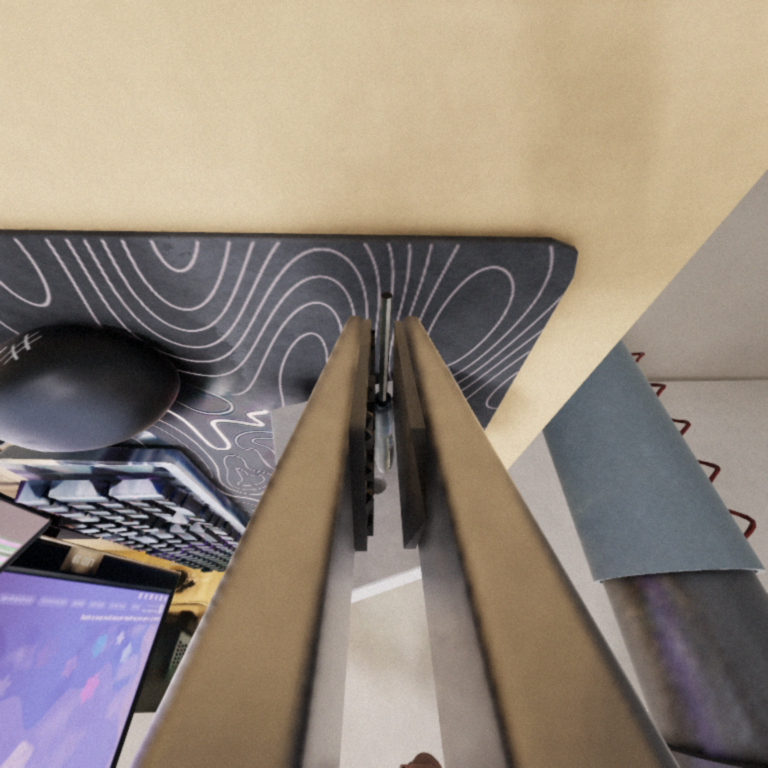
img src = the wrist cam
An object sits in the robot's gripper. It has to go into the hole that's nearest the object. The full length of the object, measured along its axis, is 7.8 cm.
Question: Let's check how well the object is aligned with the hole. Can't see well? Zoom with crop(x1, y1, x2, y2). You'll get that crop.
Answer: crop(320, 410, 420, 510)
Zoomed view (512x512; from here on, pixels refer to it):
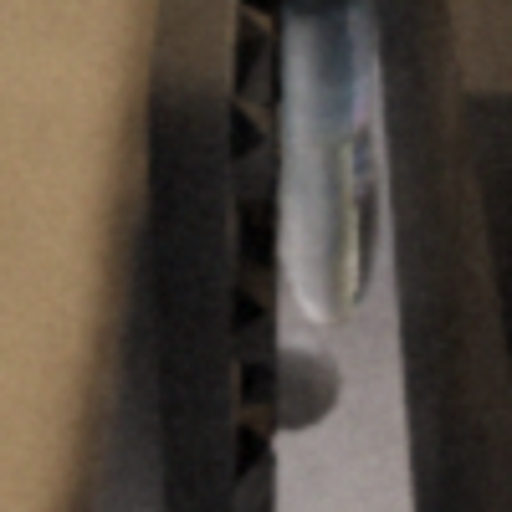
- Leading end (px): (331, 294)
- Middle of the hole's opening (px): (290, 380)
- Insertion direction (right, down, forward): [0.01, 0.59, 0.81]
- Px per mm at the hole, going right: 12.9
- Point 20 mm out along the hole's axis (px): (283, 279)
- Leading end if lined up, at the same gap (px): (287, 335)
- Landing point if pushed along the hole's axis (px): (331, 341)
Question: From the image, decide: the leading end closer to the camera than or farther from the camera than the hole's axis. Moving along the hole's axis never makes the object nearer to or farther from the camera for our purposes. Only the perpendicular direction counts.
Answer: Farther
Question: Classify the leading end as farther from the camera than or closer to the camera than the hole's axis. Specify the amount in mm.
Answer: Farther, 3.0 mm
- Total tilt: 1 degree
